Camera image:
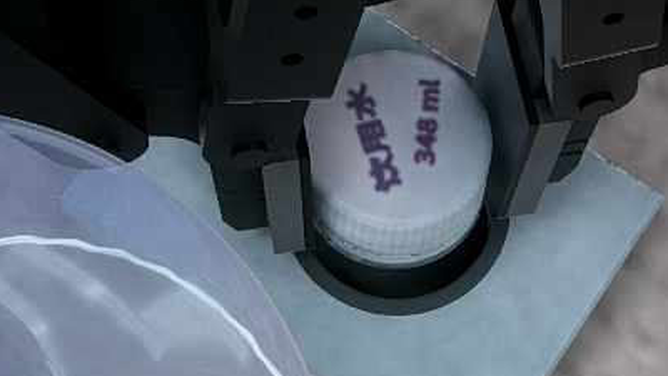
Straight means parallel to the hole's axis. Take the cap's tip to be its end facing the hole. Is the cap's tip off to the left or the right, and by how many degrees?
The left, 3°

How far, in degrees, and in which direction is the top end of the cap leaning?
3° to the right

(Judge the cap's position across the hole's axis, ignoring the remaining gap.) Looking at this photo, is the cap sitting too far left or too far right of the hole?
It's sitting too far left.

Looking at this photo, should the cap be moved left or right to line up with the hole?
It should be moved right.

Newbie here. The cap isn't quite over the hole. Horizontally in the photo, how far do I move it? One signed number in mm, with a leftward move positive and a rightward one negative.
-0.9 mm

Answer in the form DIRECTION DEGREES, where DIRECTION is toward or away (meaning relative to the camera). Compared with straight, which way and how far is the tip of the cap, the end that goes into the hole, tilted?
toward 2

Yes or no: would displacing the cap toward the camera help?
Yes

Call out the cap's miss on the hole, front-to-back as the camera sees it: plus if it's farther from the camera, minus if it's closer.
+2.9 mm

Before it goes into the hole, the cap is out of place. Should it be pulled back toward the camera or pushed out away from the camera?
Pulled back
